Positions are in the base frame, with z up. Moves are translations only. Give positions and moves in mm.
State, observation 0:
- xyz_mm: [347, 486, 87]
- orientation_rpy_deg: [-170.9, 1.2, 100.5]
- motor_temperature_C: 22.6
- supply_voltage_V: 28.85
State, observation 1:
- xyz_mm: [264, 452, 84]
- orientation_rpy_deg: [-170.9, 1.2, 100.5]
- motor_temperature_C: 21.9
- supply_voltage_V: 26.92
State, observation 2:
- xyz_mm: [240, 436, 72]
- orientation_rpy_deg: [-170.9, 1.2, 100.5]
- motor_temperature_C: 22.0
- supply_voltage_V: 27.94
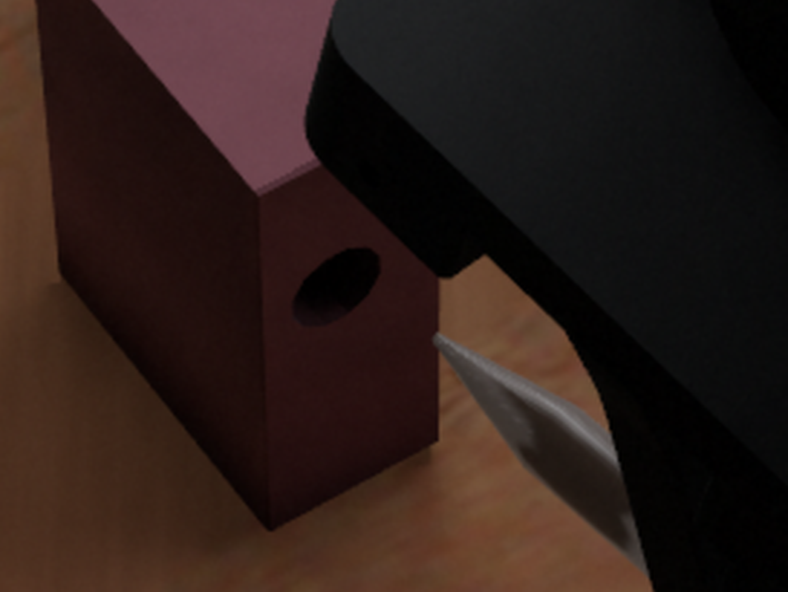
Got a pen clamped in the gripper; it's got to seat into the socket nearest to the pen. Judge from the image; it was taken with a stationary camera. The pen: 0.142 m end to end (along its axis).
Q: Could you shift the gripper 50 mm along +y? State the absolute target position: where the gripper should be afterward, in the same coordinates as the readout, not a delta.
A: [240, 486, 72]
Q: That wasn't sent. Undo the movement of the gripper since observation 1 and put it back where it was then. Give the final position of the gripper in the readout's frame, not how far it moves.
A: [264, 452, 84]
